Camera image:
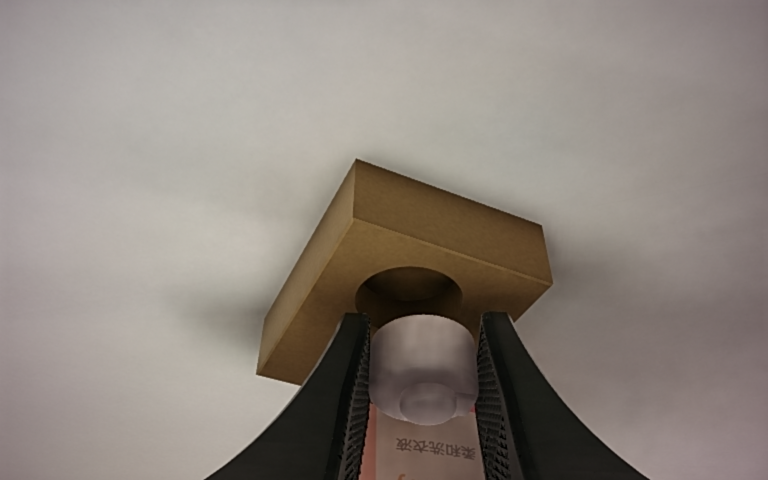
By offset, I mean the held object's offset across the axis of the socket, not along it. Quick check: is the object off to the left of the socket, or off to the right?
It's off to the right.

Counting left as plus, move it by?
3.0 mm

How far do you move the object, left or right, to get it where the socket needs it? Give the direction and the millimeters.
3.0 mm left

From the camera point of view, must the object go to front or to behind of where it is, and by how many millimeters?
To front, 4.4 mm

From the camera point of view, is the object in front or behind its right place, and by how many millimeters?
Behind, 4.4 mm
